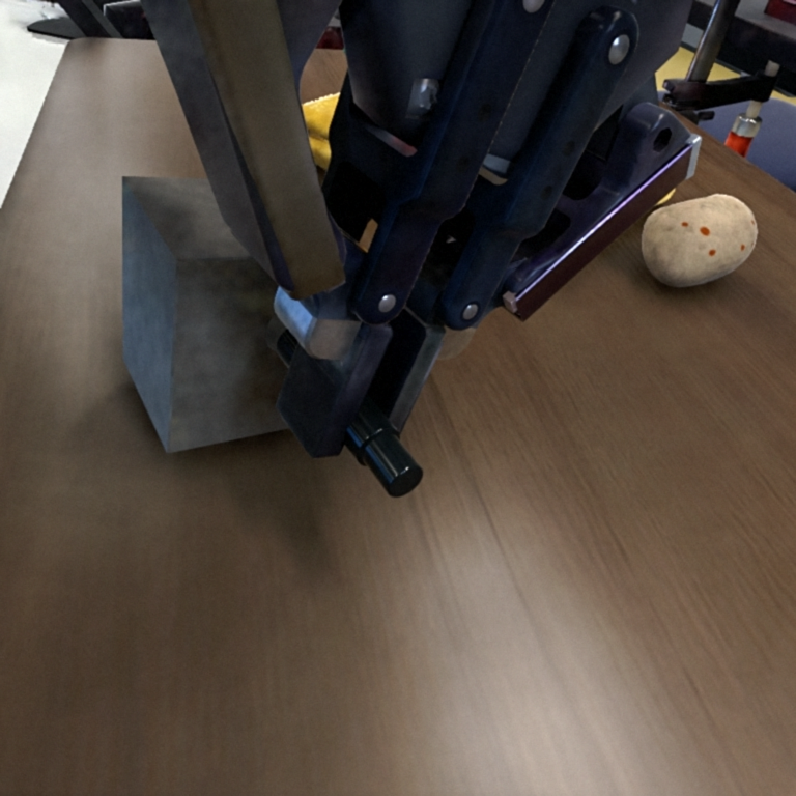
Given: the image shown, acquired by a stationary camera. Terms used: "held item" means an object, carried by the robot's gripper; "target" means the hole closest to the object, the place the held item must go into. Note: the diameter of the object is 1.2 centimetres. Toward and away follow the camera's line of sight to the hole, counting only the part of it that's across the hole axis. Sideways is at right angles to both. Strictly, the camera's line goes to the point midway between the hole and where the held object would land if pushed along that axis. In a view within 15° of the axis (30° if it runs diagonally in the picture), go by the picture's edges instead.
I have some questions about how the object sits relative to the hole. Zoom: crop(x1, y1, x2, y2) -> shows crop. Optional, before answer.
crop(180, 250, 400, 470)
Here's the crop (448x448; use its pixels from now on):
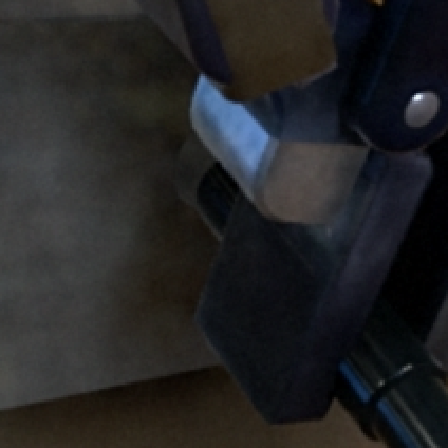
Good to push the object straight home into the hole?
Yes. It's lined up and straight, so slide it straight in.
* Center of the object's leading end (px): [235, 186]
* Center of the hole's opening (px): [229, 162]
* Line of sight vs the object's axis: 44.7°
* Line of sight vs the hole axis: 43.5°
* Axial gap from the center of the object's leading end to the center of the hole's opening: 5 mm
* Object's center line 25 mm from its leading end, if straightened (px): [322, 301]
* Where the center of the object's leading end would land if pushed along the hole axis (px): [219, 166]
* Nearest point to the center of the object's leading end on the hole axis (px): [245, 183]
